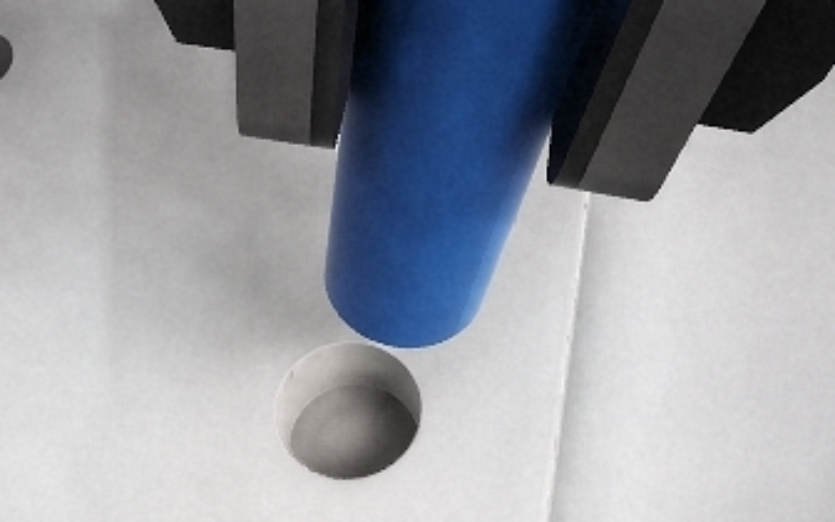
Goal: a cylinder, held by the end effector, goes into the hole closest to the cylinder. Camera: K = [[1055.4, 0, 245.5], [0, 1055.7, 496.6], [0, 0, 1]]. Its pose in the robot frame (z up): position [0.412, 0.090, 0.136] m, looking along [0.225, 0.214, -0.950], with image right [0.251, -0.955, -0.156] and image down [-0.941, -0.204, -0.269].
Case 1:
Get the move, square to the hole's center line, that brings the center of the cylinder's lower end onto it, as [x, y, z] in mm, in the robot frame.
[-7.7, 5.3, 0.0]
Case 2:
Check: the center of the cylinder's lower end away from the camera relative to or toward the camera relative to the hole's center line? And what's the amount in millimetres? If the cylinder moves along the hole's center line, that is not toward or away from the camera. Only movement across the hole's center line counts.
6 mm away
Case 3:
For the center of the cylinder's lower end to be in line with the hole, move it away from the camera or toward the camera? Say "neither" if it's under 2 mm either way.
toward
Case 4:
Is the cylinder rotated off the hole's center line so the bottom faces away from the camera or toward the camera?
toward
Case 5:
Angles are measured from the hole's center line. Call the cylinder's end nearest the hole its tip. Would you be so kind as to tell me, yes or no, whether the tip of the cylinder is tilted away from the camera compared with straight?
No
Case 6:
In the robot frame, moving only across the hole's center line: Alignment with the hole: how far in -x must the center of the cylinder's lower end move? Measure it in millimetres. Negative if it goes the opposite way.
8
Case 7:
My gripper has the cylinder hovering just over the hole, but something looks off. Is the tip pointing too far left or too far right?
Too far left.
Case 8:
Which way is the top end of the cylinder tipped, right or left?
It's tipped right.
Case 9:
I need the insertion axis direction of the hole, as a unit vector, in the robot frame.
[0.00, 0.00, -1.00]
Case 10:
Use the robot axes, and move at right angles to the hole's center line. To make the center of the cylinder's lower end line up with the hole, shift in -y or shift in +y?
+y
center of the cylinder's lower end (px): (404, 279)
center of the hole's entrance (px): (347, 409)
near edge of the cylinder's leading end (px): (413, 350)
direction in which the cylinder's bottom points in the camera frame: [0.01, 0.35, 0.94]
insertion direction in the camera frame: [0.16, 0.27, 0.95]
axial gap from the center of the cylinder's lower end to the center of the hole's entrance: 20 mm
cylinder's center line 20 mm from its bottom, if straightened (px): (401, 165)
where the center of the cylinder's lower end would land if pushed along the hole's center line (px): (406, 356)
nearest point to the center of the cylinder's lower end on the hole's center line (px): (334, 340)
